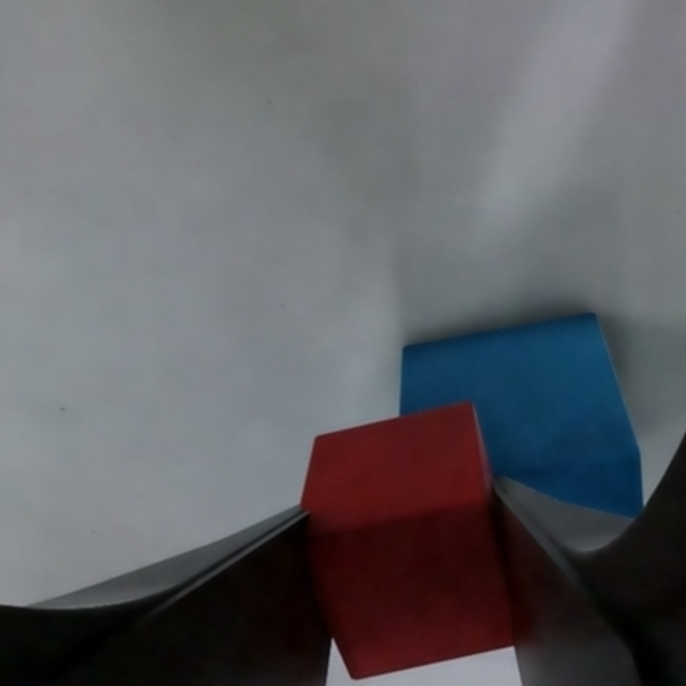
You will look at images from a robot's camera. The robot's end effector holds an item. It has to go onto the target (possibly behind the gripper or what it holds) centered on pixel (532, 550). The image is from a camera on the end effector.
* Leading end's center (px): [414, 483]
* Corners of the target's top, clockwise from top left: [392, 493], [642, 452], [650, 598], [443, 629]
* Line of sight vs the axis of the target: 53 deg
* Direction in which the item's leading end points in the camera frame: [-0.07, -0.45, 0.89]

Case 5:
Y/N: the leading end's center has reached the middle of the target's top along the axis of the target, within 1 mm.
No
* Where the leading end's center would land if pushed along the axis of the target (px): [414, 456]
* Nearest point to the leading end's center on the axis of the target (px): [535, 577]

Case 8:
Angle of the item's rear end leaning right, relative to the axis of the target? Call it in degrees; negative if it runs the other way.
1

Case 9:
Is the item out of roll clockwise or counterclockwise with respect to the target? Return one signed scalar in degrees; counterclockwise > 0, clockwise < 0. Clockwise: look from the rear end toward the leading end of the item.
2

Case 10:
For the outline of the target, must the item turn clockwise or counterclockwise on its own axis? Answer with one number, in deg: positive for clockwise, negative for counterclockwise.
2

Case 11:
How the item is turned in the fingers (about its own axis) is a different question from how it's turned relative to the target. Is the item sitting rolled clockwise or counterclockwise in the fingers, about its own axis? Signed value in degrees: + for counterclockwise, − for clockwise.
9

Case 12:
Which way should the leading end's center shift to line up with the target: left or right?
Right

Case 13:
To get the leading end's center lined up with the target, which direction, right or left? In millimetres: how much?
Right, 22.4 mm

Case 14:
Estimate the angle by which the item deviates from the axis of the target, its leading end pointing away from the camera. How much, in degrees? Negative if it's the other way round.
11

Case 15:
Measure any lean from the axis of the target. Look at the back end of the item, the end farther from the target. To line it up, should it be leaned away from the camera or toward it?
Away

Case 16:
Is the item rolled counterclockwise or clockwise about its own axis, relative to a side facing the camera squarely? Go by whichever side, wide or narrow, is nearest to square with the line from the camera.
Counterclockwise

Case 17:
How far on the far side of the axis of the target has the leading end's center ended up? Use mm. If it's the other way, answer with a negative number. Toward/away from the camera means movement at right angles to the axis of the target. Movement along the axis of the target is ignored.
-31.3
